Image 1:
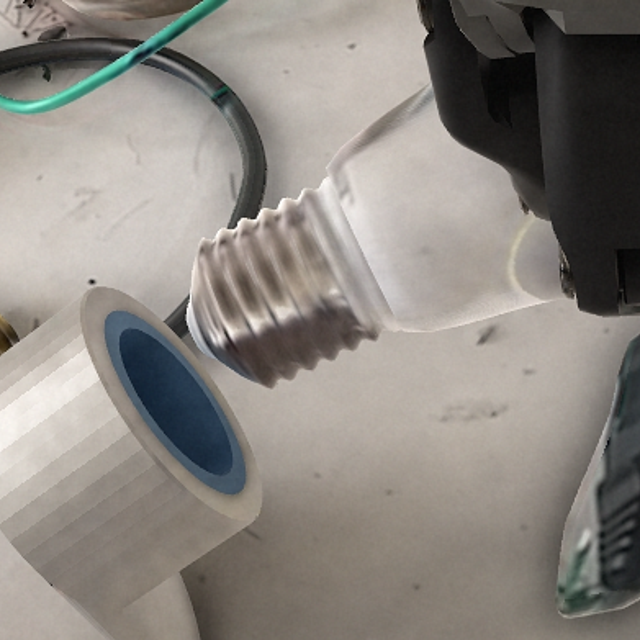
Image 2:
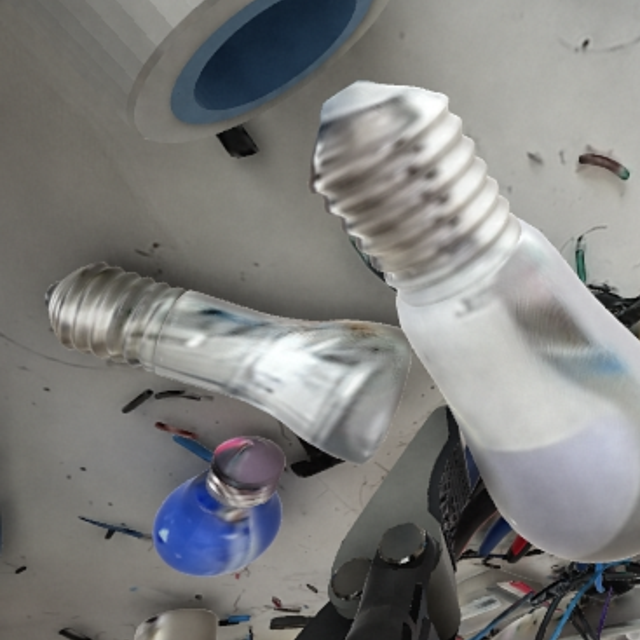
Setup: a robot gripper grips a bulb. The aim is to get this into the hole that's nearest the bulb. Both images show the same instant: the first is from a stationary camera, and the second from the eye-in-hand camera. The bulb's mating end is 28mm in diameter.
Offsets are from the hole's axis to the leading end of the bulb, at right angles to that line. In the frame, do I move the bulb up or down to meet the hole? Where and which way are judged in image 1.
down
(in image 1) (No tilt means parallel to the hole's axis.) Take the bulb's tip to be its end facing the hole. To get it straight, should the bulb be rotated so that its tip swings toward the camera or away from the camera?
Away from the camera
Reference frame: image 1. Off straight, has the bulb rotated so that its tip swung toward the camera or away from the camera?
Toward the camera
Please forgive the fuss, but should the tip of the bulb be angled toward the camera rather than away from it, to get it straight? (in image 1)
No
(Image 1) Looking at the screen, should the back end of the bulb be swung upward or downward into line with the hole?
upward
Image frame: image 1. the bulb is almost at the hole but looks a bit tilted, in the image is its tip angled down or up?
its tip is angled up.
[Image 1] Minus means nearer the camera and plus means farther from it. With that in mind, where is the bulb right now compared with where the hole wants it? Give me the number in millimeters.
-1.2 mm
